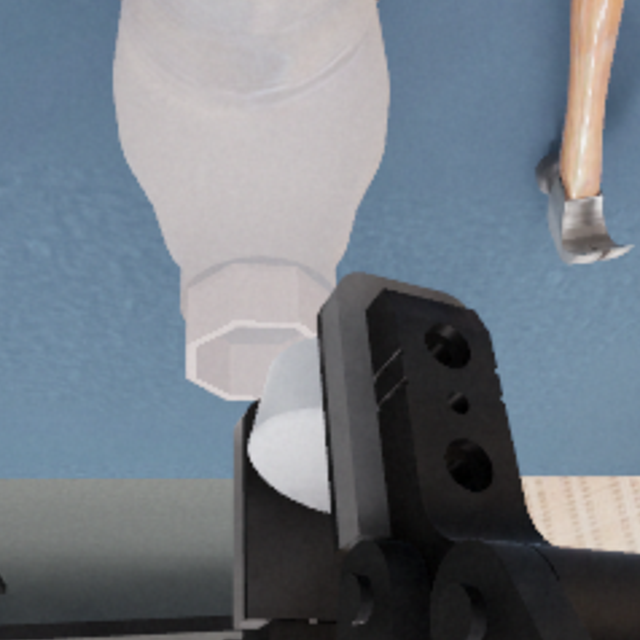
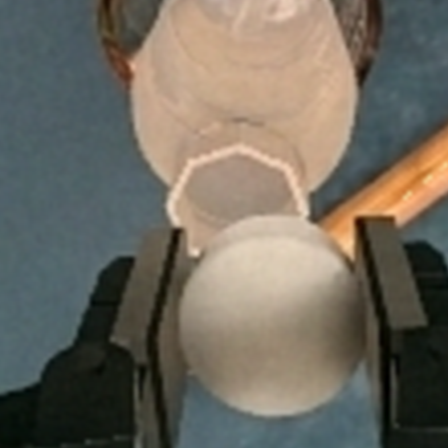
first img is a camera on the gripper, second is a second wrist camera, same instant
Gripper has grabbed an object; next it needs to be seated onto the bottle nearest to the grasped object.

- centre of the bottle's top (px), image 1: (261,364)
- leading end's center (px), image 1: (361,397)
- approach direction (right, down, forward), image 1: [-0.09, -0.86, 0.49]
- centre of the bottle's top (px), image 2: (237,210)
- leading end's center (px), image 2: (273,300)
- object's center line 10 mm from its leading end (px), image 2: (272,318)
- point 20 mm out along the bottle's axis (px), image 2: (233,267)
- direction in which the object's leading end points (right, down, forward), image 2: [0.06, -0.11, 0.99]
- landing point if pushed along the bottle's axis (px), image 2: (273,281)
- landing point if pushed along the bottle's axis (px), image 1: (358,362)
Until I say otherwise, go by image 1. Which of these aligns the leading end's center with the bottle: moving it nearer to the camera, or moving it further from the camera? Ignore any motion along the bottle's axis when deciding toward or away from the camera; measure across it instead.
nearer
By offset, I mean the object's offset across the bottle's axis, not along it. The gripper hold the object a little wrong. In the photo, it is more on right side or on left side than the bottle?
Right side
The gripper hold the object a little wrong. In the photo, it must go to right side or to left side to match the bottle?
Left side
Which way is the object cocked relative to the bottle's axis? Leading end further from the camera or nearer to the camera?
further
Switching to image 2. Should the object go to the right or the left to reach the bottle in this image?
The left
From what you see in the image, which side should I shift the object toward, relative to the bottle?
The left
